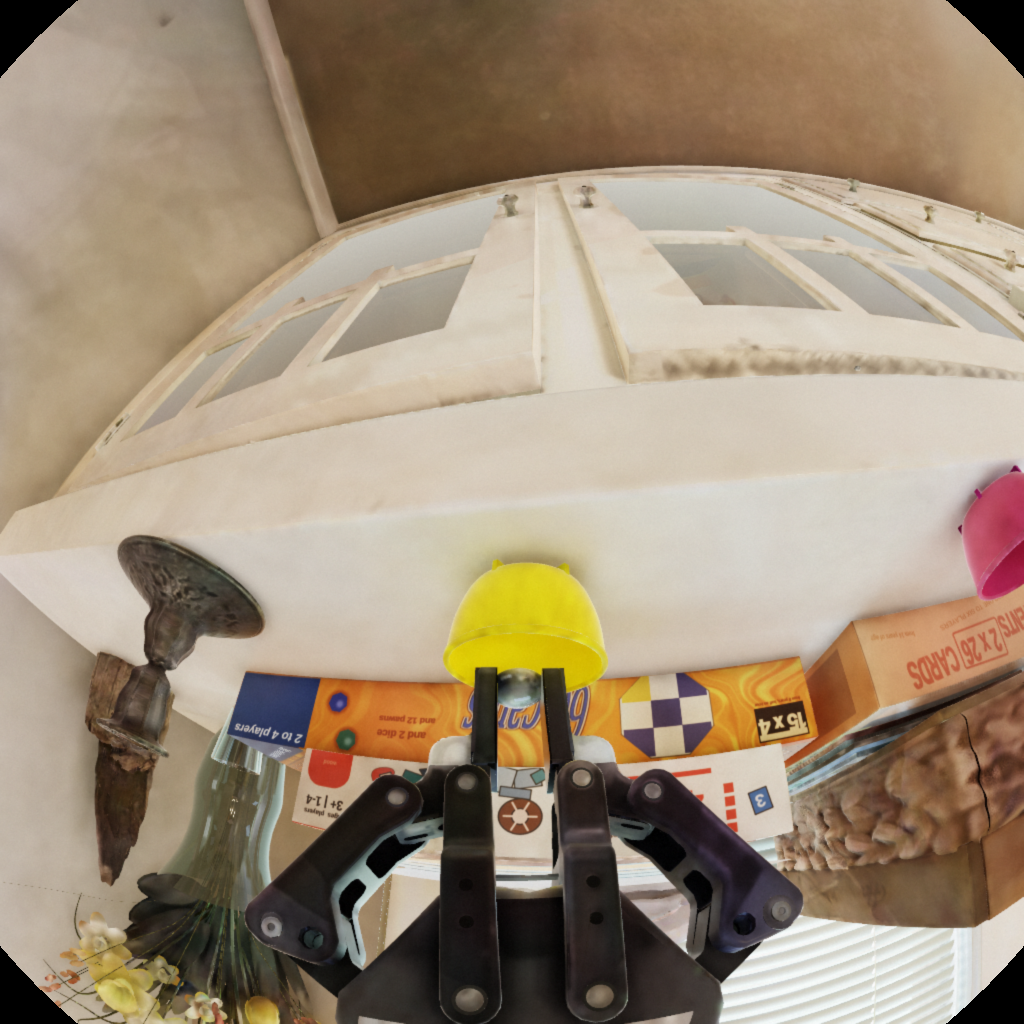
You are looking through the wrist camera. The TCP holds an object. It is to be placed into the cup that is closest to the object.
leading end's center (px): (517, 681)
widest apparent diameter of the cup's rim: 153 px
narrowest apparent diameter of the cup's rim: 62 px
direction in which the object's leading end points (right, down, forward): [-0.02, -0.48, 0.88]
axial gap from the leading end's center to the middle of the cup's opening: 5 mm
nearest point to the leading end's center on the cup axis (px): (524, 681)
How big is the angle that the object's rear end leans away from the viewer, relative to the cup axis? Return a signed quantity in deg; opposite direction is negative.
-18
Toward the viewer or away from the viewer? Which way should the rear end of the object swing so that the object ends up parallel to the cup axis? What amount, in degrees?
18 deg away
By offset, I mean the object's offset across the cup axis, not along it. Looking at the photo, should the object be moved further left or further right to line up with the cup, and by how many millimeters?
Further right, 2 mm
